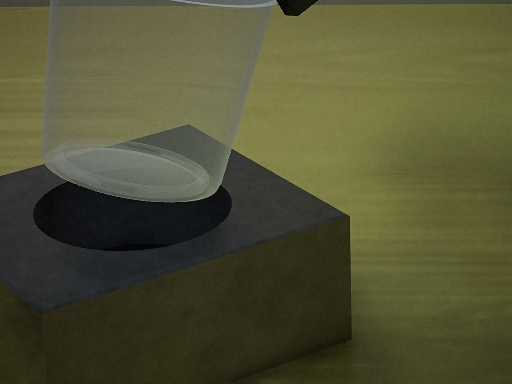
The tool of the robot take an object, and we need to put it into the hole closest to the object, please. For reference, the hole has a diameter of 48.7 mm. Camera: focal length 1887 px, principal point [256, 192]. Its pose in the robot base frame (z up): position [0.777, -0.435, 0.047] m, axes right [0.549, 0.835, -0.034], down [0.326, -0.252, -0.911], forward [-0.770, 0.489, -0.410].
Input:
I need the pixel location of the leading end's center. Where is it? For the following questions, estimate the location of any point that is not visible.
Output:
[130, 175]

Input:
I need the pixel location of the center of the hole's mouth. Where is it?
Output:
[132, 207]

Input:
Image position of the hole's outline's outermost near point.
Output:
[135, 250]

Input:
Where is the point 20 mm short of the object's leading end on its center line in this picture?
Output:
[143, 96]

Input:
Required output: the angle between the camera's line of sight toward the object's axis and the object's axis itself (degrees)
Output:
73

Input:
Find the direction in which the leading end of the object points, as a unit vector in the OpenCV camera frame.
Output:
[-0.19, 0.94, 0.28]

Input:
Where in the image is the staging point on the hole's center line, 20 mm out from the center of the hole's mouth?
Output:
[127, 131]

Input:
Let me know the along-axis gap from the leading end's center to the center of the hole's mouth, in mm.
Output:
9

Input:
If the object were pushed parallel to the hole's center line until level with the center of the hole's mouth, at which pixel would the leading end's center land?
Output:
[132, 207]

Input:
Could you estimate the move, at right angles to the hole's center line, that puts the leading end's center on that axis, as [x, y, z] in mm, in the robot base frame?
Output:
[-0.3, 0.3, 0.0]

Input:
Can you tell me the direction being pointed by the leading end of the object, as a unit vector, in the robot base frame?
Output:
[-0.01, -0.25, -0.97]

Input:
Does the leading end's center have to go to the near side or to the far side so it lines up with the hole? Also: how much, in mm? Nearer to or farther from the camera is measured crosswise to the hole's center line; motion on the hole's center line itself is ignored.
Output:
0 mm

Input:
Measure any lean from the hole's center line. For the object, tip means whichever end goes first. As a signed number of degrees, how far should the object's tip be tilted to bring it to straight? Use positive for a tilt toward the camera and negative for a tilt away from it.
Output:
-6°

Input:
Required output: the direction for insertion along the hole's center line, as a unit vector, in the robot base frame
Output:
[0.00, 0.00, -1.00]
